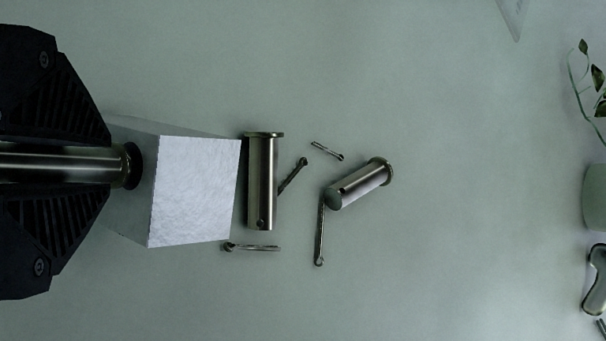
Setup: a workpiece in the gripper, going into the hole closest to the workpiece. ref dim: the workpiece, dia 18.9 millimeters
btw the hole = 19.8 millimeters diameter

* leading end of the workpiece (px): (116, 165)
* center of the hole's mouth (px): (129, 166)
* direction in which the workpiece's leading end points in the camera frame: [0.51, 0.01, 0.86]
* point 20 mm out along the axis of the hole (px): (82, 165)
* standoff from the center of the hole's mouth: 4.8 mm
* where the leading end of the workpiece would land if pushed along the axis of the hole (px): (127, 165)

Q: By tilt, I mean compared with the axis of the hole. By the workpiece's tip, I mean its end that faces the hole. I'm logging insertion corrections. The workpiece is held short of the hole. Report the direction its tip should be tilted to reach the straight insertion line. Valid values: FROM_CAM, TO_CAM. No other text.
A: TO_CAM

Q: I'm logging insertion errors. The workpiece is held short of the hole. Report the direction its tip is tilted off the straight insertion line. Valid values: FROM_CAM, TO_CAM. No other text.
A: FROM_CAM
